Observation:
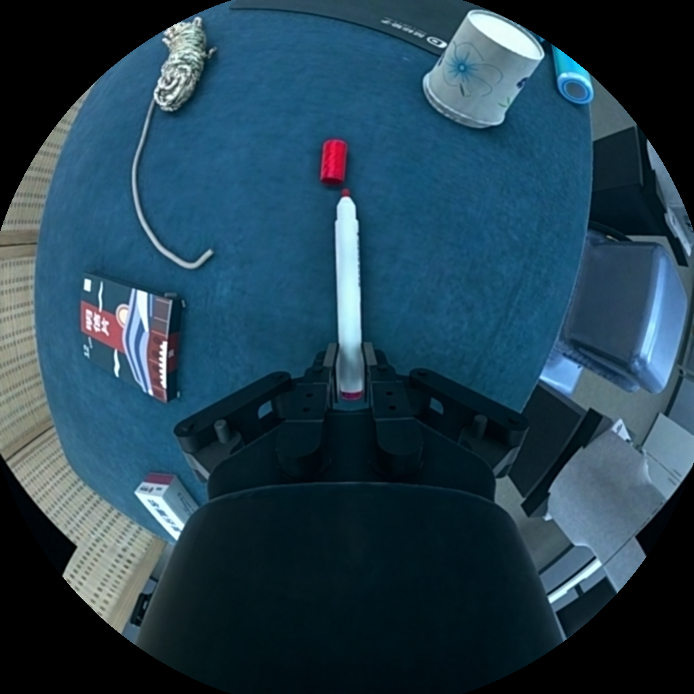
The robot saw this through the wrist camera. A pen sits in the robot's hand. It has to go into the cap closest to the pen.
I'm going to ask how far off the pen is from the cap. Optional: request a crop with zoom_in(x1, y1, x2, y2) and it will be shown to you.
zoom_in(290, 170, 390, 270)
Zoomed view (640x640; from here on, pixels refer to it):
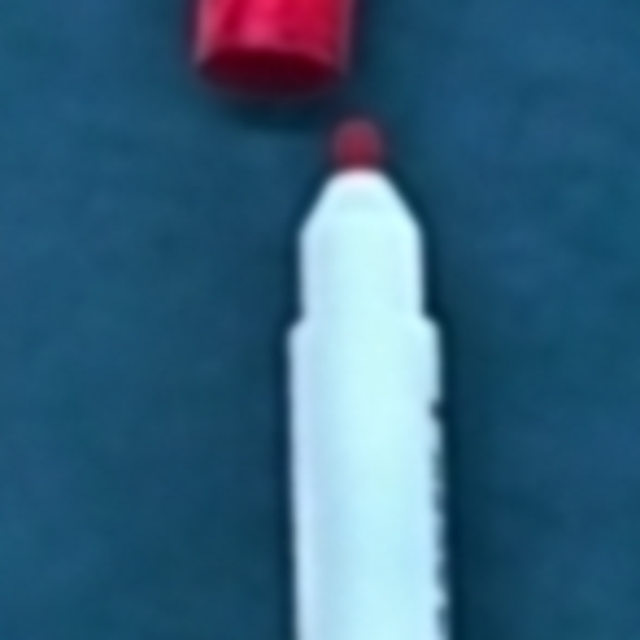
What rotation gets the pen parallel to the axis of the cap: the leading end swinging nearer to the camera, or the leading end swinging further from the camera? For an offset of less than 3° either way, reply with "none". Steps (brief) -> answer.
If it were straight, the pen would be seen about 71° from end-on
It's seen about 62° from end-on
Its tail end leans 71 - 62 = 9° nearer to the camera, so its leading end points further from the camera
Answer: nearer
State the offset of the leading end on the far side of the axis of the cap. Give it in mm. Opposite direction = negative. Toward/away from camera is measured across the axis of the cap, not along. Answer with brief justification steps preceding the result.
Leading end at (356, 126), cap at (270, 75)
Gap along the axis ≈ 7.3 mm
Pushed straight in, it lands at (361, 63)
Its miss has a component of 17.3 px nearer to the camera
Scale that way ≈ 3.21 px/mm
Offset = 17.3 / 3.21 = 5.4 mm
Answer: -5.4
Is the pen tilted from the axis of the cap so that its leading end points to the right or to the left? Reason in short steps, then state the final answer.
Leading end at (356, 126)
50 mm back along its center line: (370, 580)
If it were straight, that would be at (324, 590)
The difference has a component of 41.8 px to the right
At about 10.12 px/mm, that's 41.8 / 10.12 = 4.1 mm
Its tail end leans asin(4.1 / 50) = 5° that way, so its leading end points to the left
Answer: left
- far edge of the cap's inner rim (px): (270, 96)
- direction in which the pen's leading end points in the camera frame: [-0.03, -0.99, -0.13]
